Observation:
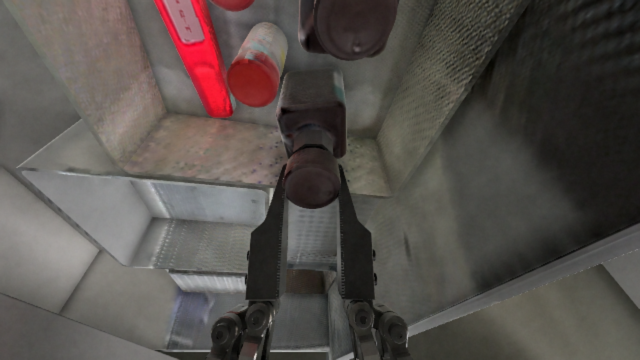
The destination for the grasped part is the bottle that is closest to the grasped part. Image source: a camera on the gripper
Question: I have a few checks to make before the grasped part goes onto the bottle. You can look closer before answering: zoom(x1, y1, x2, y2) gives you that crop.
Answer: zoom(240, 120, 340, 220)
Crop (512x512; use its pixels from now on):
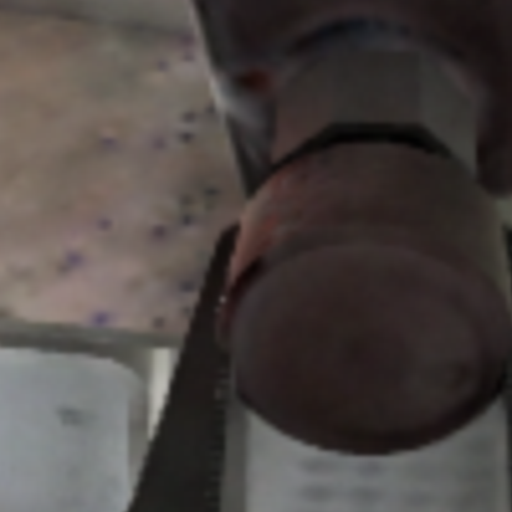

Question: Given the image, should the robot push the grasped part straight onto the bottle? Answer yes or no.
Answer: No. Tilt the grasped part's tail end 10° away from the camera, pivoting on its leading end. Then guide it straight on.

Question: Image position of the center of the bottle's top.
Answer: (373, 200)

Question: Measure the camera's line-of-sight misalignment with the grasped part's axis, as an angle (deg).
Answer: 36°

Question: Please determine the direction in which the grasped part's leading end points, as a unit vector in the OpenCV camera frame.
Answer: [0.01, -0.62, 0.78]

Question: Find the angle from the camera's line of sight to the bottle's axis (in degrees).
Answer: 43°

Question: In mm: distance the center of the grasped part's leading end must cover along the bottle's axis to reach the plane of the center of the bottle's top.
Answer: 8.2 mm

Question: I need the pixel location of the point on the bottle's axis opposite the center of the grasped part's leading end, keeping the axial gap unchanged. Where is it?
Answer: (372, 257)

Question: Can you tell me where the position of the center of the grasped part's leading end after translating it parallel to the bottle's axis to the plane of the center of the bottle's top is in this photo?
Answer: (374, 201)

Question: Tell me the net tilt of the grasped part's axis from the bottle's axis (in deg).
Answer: 10°
